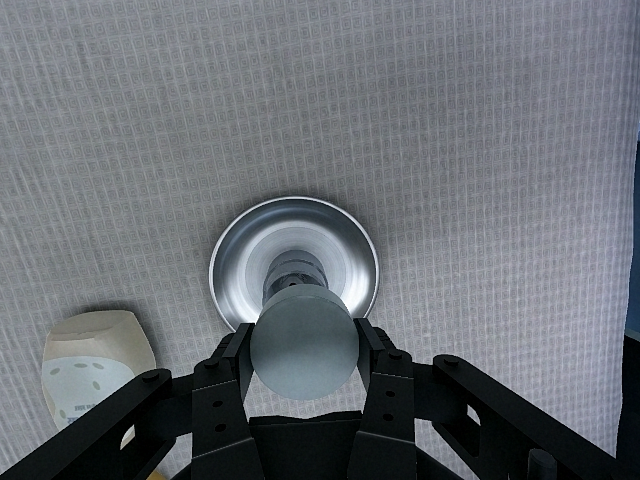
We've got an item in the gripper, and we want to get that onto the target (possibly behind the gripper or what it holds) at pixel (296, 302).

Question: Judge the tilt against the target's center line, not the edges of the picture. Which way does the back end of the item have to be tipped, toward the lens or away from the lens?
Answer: Away from the lens
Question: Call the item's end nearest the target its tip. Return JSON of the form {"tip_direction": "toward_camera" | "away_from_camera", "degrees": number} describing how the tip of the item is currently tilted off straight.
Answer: {"tip_direction": "away_from_camera", "degrees": 6}
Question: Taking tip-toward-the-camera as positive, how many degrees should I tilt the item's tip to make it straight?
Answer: 6 degrees
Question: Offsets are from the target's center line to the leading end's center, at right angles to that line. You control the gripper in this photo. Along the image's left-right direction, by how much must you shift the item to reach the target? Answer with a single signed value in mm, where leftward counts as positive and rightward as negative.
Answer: +5.0 mm
